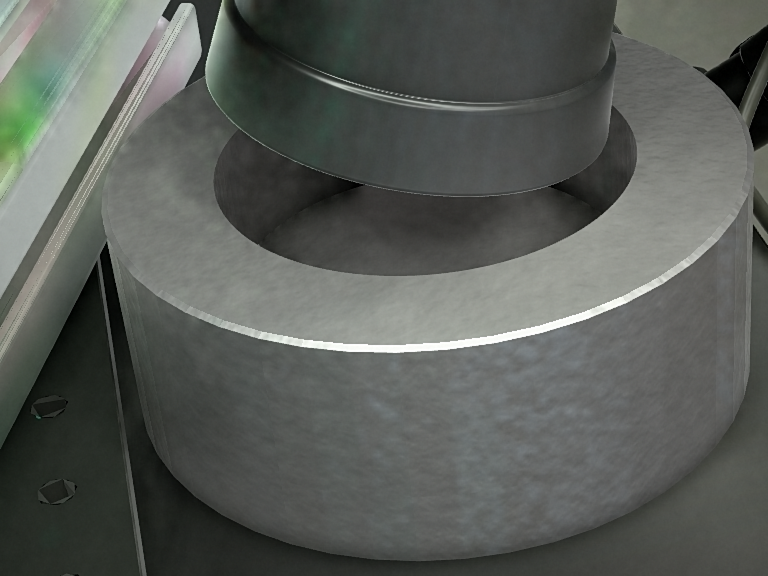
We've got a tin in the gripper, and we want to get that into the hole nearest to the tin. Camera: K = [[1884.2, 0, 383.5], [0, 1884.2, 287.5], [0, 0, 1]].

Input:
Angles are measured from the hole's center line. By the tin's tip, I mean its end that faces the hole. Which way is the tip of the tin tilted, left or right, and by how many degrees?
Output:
Left, 14 degrees
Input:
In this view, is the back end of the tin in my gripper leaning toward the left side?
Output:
No
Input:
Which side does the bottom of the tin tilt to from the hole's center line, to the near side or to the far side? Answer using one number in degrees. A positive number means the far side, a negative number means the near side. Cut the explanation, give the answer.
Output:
-2
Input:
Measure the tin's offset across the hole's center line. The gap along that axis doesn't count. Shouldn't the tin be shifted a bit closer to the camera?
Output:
Yes
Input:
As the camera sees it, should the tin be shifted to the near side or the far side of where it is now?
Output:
the near side
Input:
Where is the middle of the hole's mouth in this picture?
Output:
(423, 156)
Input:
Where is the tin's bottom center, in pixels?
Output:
(407, 96)
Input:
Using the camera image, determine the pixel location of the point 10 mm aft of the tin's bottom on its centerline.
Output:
(416, 47)
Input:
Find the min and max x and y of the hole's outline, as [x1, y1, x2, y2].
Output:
[213, 57, 636, 275]
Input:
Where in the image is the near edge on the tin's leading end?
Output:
(418, 196)
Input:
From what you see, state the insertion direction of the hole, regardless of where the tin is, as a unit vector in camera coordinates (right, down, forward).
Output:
[0.09, 0.82, 0.56]
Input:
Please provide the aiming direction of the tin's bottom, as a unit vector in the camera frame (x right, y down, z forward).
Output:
[-0.15, 0.84, 0.52]
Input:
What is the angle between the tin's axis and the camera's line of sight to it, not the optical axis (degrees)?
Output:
65°
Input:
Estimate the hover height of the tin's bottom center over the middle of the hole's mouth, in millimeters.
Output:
9.2 mm
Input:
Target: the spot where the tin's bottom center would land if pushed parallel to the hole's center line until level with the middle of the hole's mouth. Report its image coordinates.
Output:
(411, 139)
